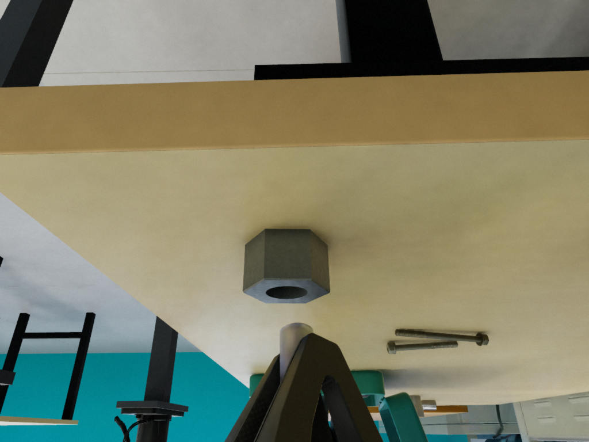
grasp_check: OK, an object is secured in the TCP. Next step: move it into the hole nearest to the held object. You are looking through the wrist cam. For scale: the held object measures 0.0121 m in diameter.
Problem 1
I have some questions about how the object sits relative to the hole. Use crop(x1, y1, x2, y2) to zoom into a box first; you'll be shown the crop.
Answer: crop(260, 260, 360, 360)
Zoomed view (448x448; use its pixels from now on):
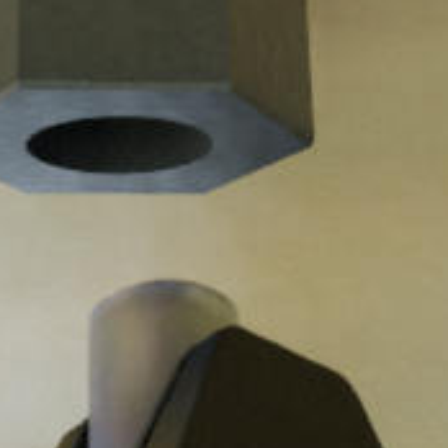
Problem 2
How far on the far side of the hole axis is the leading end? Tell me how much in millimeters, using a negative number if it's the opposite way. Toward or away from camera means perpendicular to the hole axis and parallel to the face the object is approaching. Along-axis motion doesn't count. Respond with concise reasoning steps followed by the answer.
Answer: Leading end at [162, 314], hole at [119, 146]
Gap along the axis ≈ 12.5 mm
Pushed straight in, it lands at [161, 163]
Its miss has a component of 17.1 px to the far side
Scale that way ≈ 3.71 px/mm
Offset = 17.1 / 3.71 = 4.6 mm
Final answer: 4.6
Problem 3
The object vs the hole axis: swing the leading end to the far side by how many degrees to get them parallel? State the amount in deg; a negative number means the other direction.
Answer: -17
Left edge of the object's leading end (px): [87, 317]
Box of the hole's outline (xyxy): [25, 116, 213, 173]
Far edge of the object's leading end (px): [163, 352]
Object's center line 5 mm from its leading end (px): [165, 372]
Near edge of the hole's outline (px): [118, 115]
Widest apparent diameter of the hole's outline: 187 px
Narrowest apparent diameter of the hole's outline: 58 px
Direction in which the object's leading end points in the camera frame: [-0.04, -0.70, 0.71]
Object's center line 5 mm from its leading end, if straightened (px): [163, 378]
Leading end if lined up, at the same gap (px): [119, 301]
